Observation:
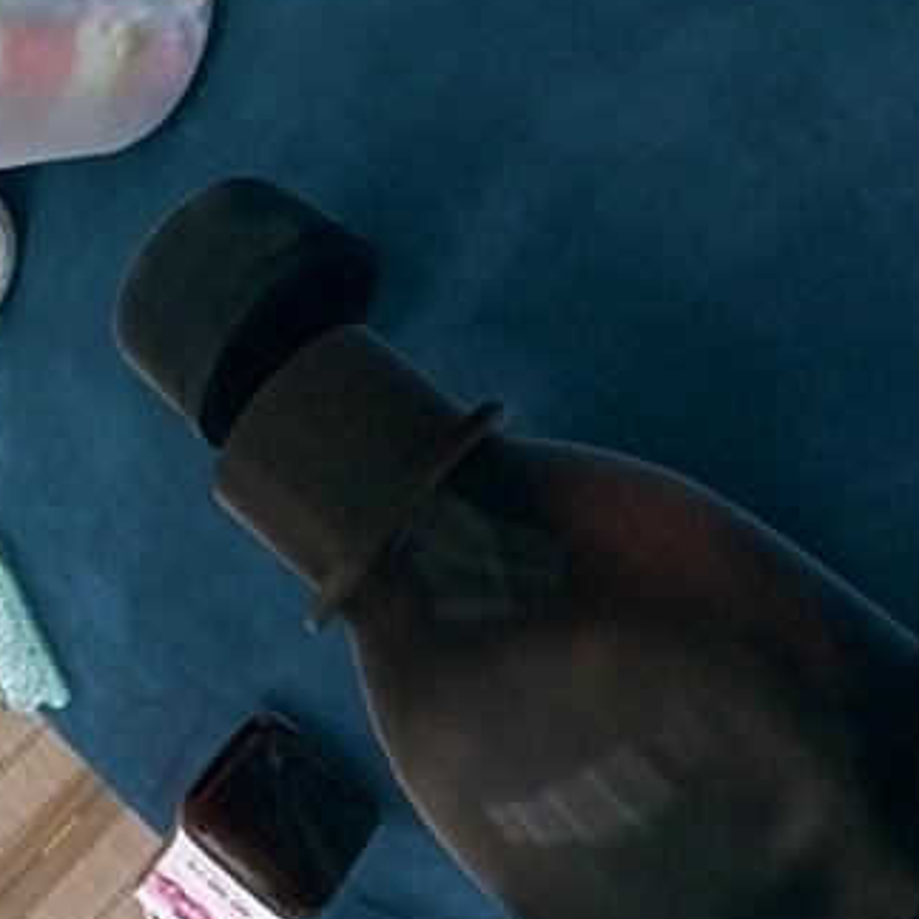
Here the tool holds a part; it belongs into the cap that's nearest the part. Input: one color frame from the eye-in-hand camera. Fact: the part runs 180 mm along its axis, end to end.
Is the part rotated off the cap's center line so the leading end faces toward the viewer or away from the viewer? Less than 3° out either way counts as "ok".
ok
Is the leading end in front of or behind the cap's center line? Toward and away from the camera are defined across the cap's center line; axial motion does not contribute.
In front
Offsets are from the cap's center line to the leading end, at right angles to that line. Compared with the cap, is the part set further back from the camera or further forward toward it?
Further forward
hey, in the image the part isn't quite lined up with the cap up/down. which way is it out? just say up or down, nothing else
down
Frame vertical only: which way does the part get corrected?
Toward the top
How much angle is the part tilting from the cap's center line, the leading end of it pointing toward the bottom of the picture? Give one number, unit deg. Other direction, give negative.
-1.3
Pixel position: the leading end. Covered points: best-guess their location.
(294, 415)
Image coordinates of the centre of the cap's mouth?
(297, 348)
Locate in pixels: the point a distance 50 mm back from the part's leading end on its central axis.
(633, 710)
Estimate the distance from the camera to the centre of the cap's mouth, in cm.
8.3 cm
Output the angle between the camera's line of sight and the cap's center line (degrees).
66.2°
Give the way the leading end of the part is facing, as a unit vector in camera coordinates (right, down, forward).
[-0.75, -0.66, -0.05]
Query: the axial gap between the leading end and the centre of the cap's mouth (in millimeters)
7.3 mm
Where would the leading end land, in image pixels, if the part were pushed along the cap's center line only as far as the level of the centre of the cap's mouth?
(250, 378)
